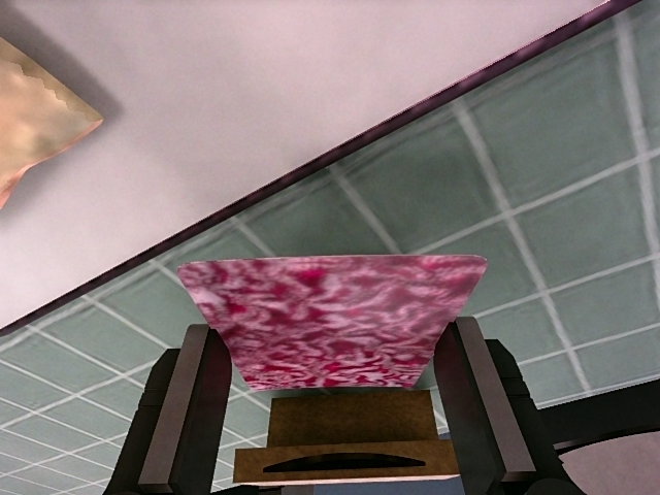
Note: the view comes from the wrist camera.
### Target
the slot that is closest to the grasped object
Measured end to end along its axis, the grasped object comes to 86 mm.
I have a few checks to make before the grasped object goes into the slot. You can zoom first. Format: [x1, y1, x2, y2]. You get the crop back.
[230, 175, 550, 495]
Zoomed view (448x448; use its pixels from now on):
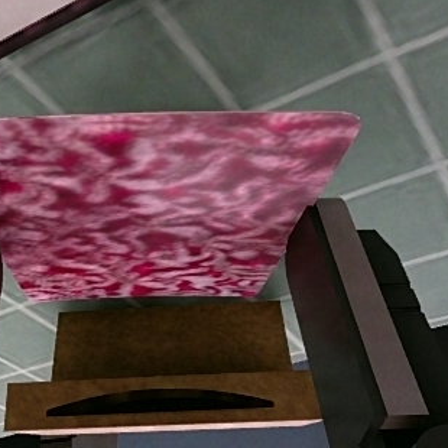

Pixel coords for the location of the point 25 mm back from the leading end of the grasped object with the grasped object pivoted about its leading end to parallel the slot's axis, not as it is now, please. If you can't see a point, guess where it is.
(130, 271)

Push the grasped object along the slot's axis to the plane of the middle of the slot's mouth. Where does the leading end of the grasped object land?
(153, 316)

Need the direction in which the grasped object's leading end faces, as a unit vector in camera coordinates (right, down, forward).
[0.00, 0.55, 0.83]

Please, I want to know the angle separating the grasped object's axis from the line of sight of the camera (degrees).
14

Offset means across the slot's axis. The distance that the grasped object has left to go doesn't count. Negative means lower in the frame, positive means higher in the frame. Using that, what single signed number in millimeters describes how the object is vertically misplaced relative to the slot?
+21.4 mm

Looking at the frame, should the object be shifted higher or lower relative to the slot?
Lower

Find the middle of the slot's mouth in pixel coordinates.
(157, 400)

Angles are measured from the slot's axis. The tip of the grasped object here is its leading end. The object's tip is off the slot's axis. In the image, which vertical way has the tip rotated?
Down

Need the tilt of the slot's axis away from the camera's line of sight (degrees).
6

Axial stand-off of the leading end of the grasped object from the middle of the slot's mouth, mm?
Unclear when looking along the axis: probably 12 to 31 mm. A side view would settle it.

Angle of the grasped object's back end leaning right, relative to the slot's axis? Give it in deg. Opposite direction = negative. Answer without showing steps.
6
